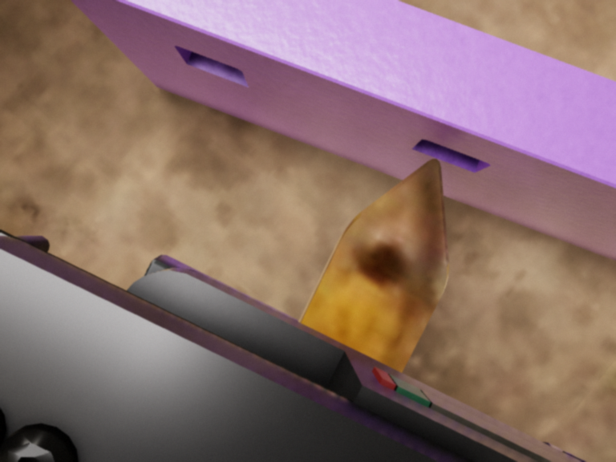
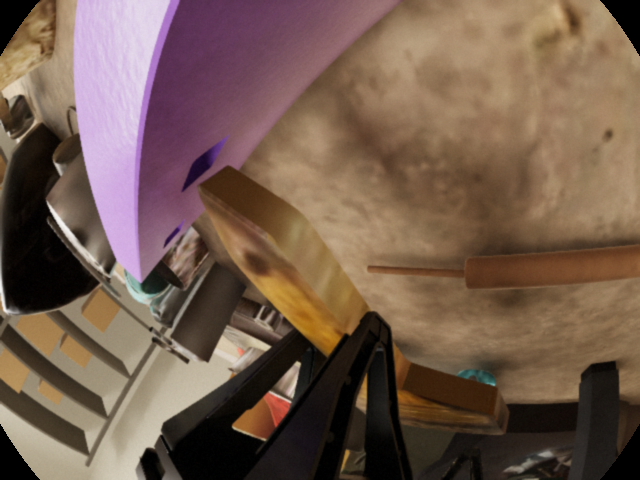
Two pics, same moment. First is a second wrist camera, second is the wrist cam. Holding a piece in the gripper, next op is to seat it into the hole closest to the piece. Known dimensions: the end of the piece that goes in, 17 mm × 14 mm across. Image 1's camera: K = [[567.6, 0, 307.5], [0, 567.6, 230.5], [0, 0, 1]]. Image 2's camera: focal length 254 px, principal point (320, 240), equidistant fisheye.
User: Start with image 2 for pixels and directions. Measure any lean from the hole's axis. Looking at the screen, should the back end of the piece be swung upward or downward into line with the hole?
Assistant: upward
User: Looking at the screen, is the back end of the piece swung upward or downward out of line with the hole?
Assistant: downward
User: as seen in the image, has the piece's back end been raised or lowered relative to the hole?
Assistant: it's been lowered.
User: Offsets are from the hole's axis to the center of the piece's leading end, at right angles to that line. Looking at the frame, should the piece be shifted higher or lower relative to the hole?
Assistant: Higher
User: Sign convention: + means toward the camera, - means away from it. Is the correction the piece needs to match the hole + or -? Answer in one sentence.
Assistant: The correction is +.
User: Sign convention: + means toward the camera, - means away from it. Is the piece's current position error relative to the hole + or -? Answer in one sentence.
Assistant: The error is -.
